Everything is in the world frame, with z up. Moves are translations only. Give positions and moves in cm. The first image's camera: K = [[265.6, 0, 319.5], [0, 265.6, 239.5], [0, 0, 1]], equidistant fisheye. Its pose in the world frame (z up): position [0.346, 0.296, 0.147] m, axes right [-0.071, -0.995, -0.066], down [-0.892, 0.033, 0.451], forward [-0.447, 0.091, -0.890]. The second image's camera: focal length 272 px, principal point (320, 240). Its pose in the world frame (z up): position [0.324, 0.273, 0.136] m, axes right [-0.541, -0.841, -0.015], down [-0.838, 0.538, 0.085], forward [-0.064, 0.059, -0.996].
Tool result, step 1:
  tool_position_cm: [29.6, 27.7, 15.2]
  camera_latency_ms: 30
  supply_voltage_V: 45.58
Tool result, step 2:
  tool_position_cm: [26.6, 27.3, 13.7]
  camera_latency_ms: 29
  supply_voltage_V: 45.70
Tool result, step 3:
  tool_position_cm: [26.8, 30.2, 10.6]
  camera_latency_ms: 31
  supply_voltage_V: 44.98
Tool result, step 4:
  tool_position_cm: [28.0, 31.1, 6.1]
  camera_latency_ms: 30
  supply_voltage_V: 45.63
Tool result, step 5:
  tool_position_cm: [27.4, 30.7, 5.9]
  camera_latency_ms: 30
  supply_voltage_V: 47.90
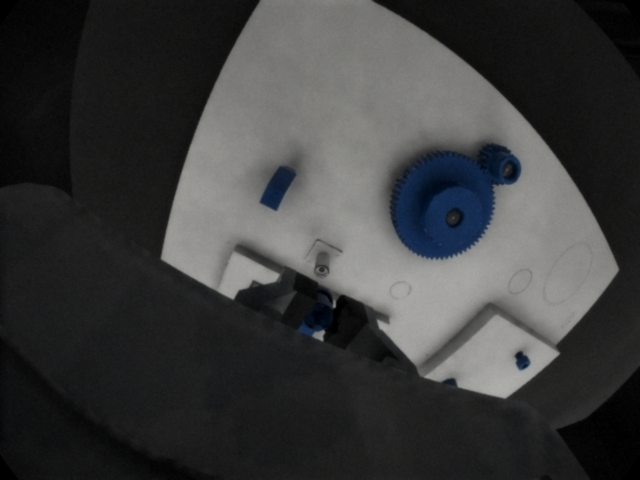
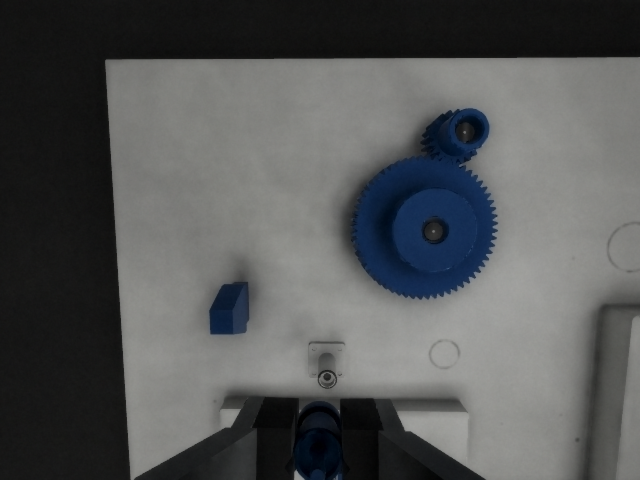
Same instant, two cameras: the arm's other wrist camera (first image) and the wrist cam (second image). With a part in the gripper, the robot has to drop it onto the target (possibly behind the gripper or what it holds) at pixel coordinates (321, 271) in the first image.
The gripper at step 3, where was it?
[26.8, 30.2, 10.6]
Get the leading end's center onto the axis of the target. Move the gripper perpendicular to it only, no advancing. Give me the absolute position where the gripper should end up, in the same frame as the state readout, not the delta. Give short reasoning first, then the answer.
Now at [27.4, 30.7, 5.9]
Move by [-0.5, 0.0, 0.0]
x: 27.4 - 0.5 = 26.9
y: 30.7 + 0.0 = 30.7
z: 5.9 + 0.0 = 5.9
Answer: [26.9, 30.7, 5.9]
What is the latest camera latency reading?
30 ms
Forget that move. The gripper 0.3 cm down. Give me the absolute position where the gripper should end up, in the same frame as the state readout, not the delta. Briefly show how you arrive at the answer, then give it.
Now at [27.4, 30.7, 5.9]
Move by [0.0, 0.0, -0.3]
x: 27.4 + 0.0 = 27.4
y: 30.7 + 0.0 = 30.7
z: 5.9 - 0.3 = 5.6
Answer: [27.4, 30.7, 5.6]
